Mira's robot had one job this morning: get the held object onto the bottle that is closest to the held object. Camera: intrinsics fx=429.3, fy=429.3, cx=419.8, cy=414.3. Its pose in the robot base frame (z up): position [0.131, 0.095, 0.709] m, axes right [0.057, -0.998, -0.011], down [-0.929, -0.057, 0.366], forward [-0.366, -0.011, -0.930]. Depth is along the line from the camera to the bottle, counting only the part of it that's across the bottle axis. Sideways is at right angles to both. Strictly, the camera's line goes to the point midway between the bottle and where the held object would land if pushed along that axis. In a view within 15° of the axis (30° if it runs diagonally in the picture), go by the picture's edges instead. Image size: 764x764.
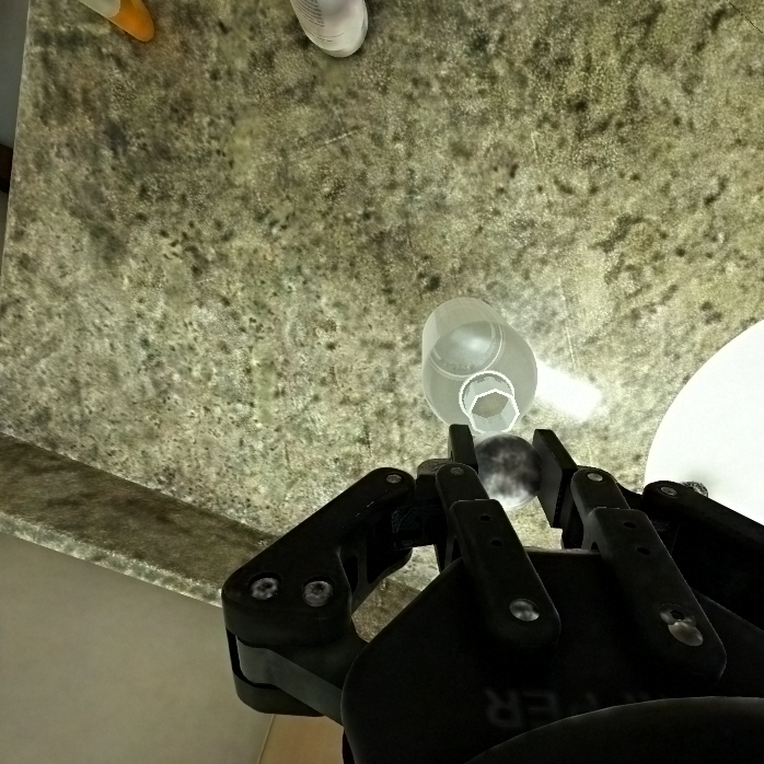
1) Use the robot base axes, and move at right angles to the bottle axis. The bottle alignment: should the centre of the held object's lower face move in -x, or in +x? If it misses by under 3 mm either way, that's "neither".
+x
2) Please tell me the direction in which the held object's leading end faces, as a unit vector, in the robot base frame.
[-0.35, -0.01, -0.94]
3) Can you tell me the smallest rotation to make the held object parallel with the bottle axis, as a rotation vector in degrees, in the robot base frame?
[1, -21, 0]
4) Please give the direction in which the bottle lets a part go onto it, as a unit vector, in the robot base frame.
[0.00, 0.00, -1.00]
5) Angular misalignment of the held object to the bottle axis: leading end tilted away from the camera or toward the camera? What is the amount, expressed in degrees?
away, 19°
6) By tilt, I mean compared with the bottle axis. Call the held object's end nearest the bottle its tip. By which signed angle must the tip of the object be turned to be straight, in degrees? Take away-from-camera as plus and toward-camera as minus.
-19°
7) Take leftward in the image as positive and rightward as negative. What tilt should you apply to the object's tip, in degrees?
-8°
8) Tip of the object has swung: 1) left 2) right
1
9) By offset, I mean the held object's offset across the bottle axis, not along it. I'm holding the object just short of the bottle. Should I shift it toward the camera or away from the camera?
I should shift it toward the camera.
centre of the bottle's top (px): [493, 413]
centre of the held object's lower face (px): [495, 465]
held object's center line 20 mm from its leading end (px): [504, 472]
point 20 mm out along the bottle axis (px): [500, 431]
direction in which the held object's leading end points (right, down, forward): [0.00, -0.01, 1.00]
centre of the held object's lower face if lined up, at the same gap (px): [501, 433]
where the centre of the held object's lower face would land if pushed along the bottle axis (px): [487, 442]
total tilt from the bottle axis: 21°
